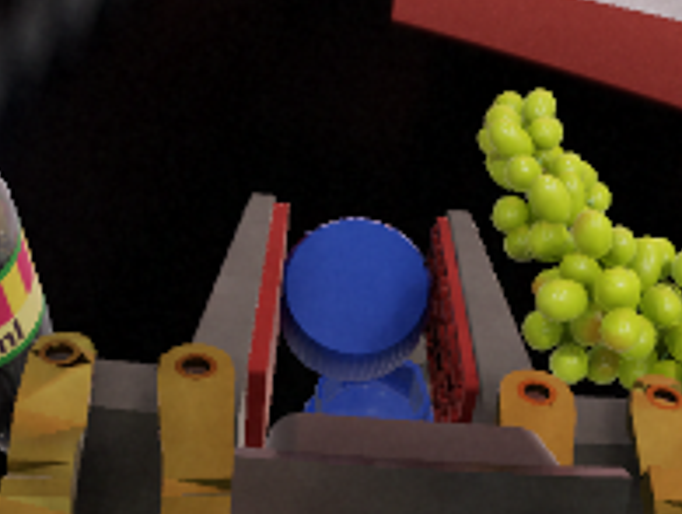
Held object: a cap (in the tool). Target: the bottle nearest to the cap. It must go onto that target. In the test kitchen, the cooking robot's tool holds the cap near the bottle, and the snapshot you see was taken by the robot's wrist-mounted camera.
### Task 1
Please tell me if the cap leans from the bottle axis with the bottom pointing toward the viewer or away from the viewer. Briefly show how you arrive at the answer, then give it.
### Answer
If it were straight, the cap would be seen about 37° from end-on
It's seen about 18° from end-on
Its top leans 37 - 18 = 19° toward the viewer, so its bottom points away from the viewer
Answer: Away

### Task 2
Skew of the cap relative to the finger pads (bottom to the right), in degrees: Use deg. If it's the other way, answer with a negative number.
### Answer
1

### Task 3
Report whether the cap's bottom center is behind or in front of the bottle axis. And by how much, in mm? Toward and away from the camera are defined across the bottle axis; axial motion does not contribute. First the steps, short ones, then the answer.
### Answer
Bottom at (352, 310), bottle at (373, 393)
Gap along the axis ≈ 17.8 mm
Pushed straight on, it lands at (348, 358)
Its miss has a component of 32.5 px away from the viewer
Scale that way ≈ 3.85 px/mm
Offset = 32.5 / 3.85 = 8.4 mm
Answer: Behind, 8.4 mm

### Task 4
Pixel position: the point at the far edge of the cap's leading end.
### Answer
(360, 242)

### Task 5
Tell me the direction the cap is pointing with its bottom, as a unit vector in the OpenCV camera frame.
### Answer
[-0.02, 0.40, 0.92]

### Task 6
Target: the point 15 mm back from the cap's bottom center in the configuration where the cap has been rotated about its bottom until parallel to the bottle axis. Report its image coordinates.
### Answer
(356, 264)
